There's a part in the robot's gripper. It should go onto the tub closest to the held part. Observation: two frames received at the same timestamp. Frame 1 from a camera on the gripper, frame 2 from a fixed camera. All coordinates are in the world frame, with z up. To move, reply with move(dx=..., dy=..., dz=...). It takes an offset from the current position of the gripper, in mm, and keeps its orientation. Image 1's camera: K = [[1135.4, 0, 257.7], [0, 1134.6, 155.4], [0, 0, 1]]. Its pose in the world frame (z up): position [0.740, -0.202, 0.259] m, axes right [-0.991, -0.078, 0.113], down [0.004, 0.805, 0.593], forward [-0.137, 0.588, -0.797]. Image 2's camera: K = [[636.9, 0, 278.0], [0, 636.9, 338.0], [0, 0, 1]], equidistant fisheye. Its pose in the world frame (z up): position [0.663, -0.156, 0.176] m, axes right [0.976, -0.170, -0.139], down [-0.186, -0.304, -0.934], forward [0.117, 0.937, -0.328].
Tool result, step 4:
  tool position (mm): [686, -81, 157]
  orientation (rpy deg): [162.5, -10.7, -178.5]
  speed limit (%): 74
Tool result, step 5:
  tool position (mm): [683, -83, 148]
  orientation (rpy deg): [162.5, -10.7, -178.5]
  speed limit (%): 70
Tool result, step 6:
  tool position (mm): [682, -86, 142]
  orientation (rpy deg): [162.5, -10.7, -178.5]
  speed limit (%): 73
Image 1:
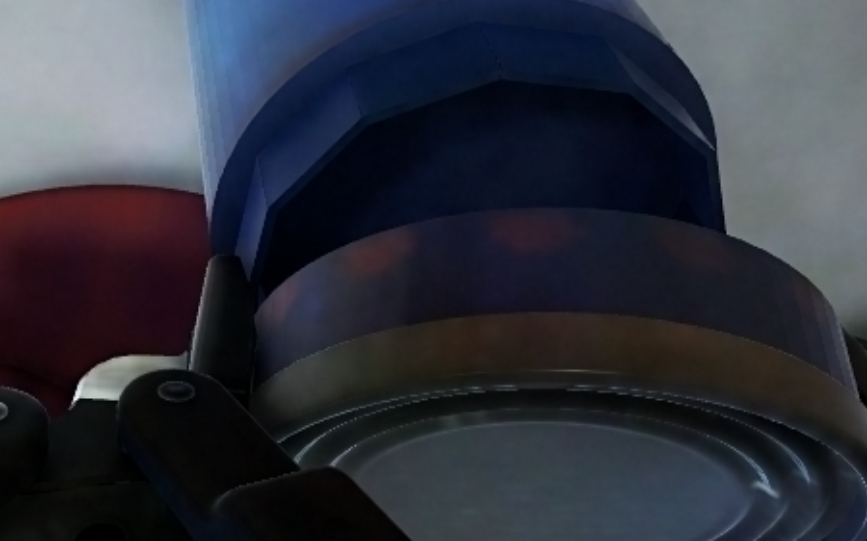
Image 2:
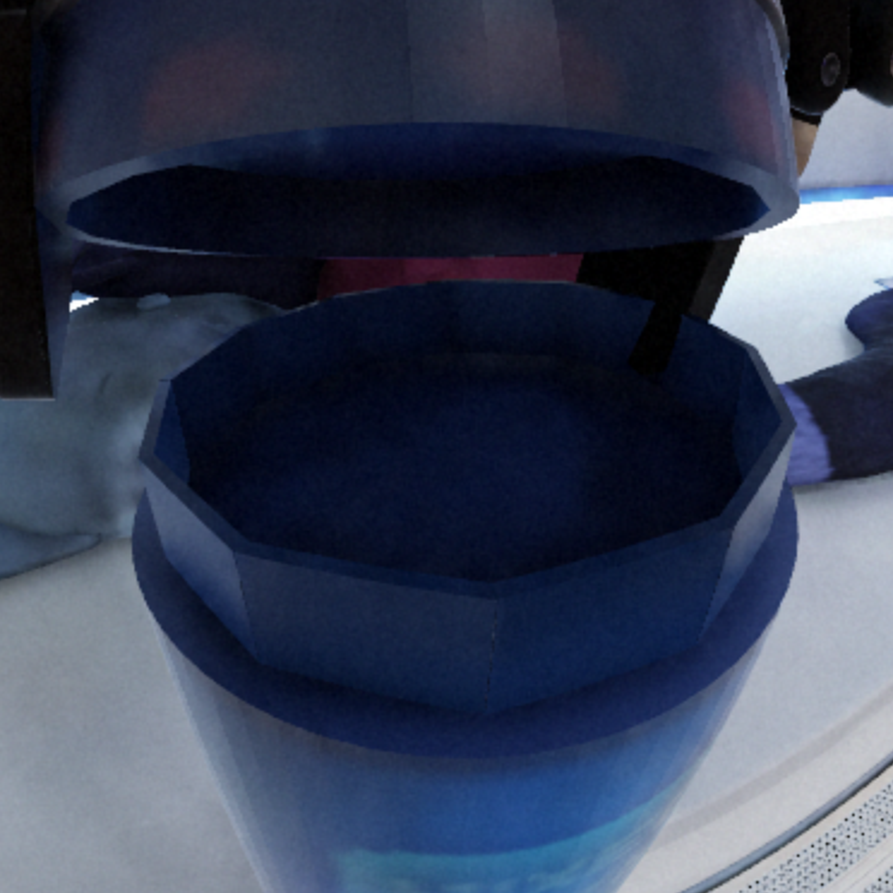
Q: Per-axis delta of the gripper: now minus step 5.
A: [-1, -3, -6]
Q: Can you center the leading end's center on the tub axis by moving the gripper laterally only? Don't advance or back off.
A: move(dx=3, dy=-5, dz=0)
